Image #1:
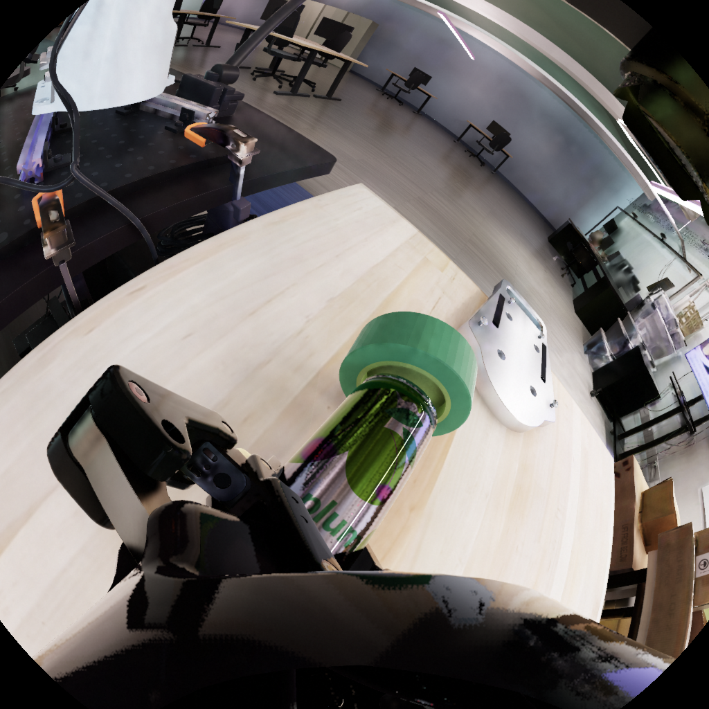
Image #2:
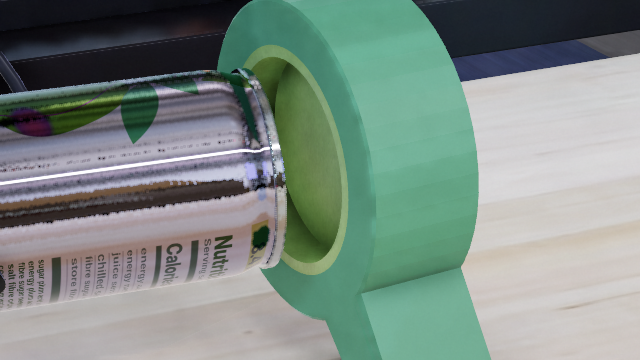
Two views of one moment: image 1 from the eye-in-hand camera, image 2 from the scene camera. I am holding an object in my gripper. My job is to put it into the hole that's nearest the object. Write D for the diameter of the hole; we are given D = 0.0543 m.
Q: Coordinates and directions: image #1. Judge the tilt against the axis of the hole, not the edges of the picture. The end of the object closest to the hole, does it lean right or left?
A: It leans right.
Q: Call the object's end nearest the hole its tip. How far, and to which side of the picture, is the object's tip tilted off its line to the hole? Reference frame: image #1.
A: 11° to the right
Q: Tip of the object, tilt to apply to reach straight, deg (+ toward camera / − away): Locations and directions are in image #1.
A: 5°
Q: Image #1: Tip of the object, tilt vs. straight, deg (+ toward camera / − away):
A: -5°
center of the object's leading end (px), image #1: (397, 408)
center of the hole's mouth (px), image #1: (402, 397)
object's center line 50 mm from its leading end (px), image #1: (351, 470)
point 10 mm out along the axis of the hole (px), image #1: (397, 410)
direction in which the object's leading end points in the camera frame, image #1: [0.54, -0.52, 0.67]
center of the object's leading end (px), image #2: (258, 167)
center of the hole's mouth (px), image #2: (288, 160)
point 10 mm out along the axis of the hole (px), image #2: (254, 168)
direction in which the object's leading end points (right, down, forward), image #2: [0.95, -0.13, 0.28]
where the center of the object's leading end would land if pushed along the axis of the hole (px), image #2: (287, 161)
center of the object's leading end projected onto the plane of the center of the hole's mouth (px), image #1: (401, 397)
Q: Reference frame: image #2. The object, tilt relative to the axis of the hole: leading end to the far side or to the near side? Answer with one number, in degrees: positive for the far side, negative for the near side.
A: -11
